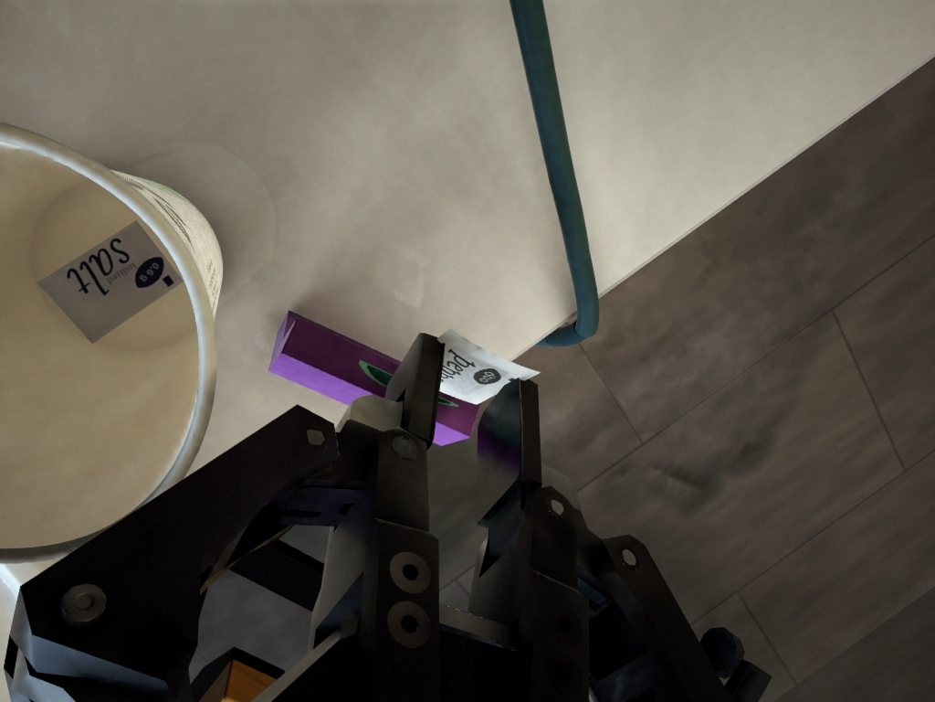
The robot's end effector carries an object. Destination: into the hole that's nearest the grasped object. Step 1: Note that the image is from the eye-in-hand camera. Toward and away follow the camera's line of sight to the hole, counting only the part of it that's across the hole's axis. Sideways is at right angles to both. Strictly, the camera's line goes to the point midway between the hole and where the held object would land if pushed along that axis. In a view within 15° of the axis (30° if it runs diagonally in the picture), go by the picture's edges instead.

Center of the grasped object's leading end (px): [438, 388]
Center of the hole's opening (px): [408, 389]
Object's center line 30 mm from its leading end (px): [482, 361]
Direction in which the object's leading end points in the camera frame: [-0.42, 0.29, 0.86]
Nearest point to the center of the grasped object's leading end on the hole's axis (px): [411, 387]
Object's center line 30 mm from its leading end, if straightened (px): [480, 367]
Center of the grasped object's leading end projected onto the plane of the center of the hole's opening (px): [434, 390]

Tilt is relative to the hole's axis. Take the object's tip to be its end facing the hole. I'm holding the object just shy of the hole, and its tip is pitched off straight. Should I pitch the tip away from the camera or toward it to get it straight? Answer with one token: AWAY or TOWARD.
AWAY

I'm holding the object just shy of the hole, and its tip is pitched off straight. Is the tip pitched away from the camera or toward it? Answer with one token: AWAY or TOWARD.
TOWARD

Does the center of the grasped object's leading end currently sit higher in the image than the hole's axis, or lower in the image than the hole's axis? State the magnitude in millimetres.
Lower, 4.0 mm

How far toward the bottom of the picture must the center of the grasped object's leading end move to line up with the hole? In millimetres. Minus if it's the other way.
-4.0

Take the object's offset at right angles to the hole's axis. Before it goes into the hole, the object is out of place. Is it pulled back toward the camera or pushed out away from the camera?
Pushed out

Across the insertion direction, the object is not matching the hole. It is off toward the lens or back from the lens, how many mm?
Back from the lens, 7.6 mm.

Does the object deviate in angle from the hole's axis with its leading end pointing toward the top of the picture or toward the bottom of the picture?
Down

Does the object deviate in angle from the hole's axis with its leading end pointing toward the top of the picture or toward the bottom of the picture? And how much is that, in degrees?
Down, 2.3°

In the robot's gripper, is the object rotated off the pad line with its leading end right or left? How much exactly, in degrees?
Left, 1.3°
